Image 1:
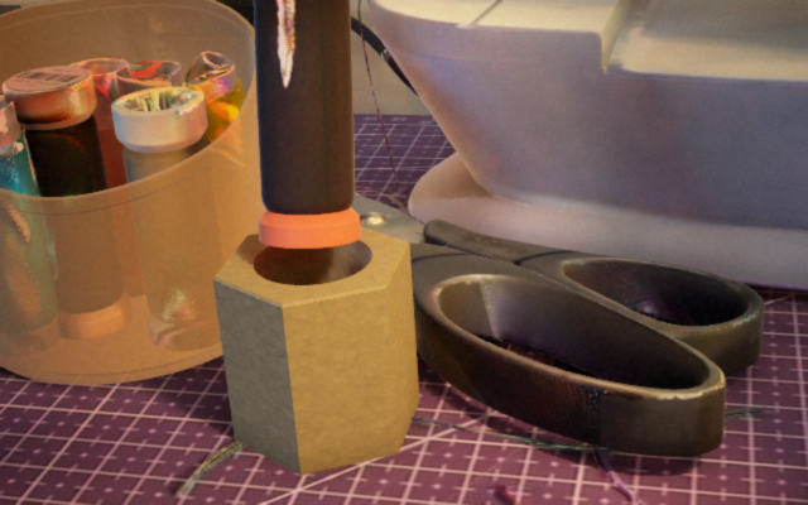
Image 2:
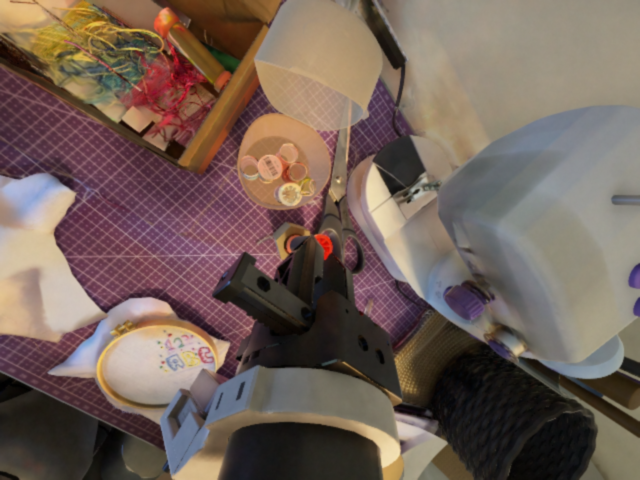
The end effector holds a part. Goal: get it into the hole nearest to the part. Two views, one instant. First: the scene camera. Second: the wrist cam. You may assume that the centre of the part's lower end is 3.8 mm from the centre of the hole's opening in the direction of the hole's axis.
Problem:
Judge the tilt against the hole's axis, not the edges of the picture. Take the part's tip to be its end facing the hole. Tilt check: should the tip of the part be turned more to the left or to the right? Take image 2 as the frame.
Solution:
right

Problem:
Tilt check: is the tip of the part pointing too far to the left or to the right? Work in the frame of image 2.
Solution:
left

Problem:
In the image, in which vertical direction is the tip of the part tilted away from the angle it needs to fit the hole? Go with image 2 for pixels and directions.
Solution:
Down

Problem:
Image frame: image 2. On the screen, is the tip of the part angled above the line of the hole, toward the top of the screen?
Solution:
No
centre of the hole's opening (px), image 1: (312, 258)
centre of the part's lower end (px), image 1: (309, 239)
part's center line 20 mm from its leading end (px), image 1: (306, 131)
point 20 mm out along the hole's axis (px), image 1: (302, 158)
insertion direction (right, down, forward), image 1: [0.06, 0.91, 0.42]
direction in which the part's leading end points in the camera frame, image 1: [0.02, 0.98, 0.19]
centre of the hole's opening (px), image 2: (295, 245)
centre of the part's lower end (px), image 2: (296, 245)
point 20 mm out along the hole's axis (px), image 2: (299, 249)
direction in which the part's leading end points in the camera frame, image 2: [-0.42, 0.00, 0.91]
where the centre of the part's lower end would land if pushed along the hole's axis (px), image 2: (295, 244)
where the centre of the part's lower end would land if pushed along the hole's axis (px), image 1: (311, 258)
